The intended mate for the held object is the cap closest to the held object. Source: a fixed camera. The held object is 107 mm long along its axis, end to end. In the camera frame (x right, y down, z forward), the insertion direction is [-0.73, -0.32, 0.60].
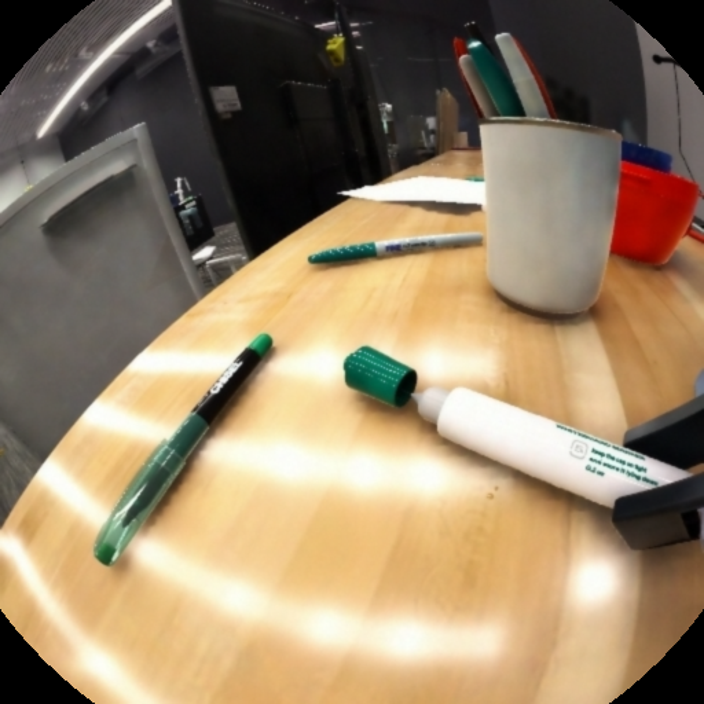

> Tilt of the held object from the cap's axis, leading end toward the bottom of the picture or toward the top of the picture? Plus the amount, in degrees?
Down, 2°

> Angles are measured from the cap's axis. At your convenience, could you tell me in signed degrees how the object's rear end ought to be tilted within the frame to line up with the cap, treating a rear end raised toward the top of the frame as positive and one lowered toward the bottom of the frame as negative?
-2°

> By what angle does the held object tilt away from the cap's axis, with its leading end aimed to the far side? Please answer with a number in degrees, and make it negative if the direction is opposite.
2

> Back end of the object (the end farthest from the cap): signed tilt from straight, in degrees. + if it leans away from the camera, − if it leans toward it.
-2°

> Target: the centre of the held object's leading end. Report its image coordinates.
x=411, y=394

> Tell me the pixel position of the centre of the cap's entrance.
x=406, y=389

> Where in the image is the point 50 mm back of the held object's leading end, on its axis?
x=545, y=449

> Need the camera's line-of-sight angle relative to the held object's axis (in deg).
65°

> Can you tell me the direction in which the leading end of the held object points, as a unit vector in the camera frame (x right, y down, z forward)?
[-0.73, -0.28, 0.62]

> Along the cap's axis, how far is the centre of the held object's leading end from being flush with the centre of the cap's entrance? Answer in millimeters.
2.1 mm

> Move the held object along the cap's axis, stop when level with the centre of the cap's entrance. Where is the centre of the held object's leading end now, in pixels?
x=406, y=392
